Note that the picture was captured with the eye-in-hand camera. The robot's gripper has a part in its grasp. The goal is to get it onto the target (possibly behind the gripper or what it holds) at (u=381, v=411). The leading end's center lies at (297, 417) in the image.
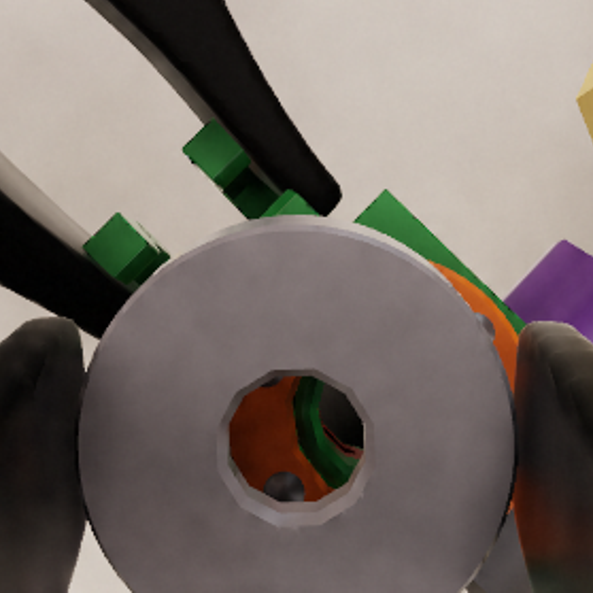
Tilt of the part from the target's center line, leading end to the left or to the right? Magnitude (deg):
1 degree right
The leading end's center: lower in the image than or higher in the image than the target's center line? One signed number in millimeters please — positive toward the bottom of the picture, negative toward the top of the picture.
-0.2
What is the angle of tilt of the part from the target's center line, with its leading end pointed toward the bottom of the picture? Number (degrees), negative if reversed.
-11
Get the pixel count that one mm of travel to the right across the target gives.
8.0
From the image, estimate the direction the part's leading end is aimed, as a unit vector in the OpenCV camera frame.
[0.01, -0.03, 1.00]
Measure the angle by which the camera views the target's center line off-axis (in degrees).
7
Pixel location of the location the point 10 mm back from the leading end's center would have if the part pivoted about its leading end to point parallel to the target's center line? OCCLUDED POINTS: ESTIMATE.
(297, 427)
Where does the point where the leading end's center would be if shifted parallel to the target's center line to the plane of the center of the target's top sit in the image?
(297, 409)
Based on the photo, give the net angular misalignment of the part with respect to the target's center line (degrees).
11
